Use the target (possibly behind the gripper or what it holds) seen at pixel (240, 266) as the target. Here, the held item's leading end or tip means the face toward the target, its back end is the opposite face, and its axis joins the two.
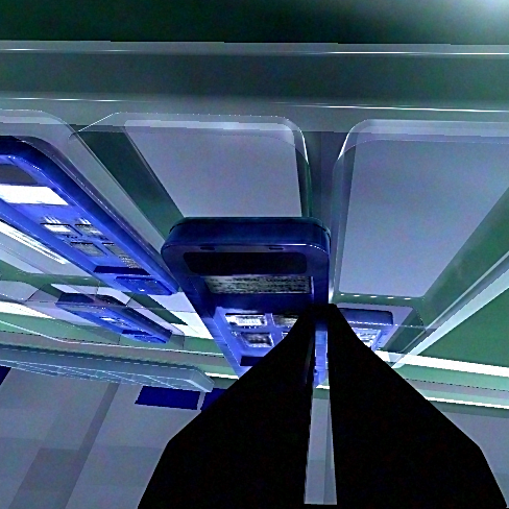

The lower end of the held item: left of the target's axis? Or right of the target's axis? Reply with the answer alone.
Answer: right

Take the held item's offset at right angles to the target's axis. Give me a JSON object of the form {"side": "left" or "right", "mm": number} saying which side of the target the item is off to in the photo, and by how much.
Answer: {"side": "right", "mm": 25}

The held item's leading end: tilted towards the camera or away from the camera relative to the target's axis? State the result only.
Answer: away

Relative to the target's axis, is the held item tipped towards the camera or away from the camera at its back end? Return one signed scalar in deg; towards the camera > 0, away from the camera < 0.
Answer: 11.5

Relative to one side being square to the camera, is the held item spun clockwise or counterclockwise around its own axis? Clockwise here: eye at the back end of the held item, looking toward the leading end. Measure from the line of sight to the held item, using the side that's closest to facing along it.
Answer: counterclockwise

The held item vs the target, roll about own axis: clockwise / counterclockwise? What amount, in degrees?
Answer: 0.0°

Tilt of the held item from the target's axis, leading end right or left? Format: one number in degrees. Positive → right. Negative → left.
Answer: -0.7

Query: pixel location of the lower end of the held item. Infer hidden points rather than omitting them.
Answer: (278, 315)

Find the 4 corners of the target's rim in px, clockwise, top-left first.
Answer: (42, 130), (309, 139), (317, 319), (215, 312)

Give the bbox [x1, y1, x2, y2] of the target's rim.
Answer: [42, 130, 317, 319]

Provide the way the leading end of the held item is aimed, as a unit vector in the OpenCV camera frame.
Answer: [0.01, -0.72, 0.70]

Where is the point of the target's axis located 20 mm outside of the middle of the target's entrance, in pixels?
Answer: (231, 300)

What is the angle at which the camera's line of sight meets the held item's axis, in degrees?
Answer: 59.9°

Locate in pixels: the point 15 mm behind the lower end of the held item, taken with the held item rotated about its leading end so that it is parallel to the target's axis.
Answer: (273, 345)

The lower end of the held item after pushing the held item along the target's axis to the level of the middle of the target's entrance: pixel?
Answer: (285, 273)

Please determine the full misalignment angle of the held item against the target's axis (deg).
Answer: 11.5°
